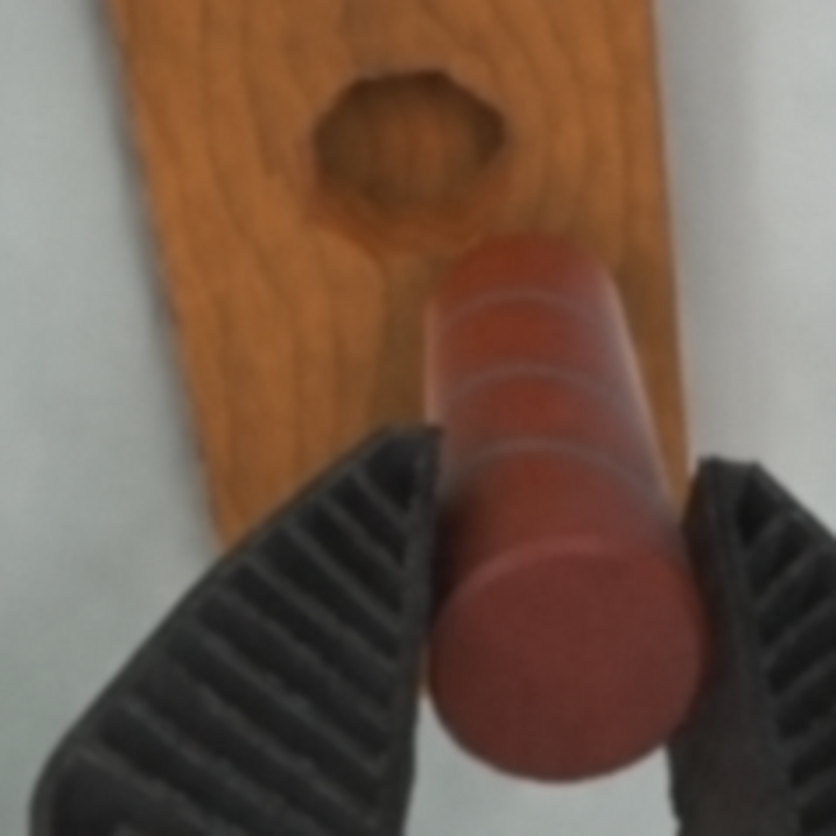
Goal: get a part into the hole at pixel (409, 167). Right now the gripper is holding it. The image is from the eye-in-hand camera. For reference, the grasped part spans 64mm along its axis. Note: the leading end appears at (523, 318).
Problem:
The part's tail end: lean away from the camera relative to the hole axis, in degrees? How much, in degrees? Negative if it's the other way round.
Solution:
-6.2
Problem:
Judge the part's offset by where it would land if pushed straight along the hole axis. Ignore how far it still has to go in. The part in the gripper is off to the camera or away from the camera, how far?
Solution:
Away from the camera, 16 mm.
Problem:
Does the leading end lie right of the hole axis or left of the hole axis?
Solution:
Right
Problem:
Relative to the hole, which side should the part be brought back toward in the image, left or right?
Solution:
Left
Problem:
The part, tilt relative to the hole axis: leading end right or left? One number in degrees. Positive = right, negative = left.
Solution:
+0.7
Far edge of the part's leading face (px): (530, 406)
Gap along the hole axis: 13 mm
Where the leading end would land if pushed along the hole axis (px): (515, 265)
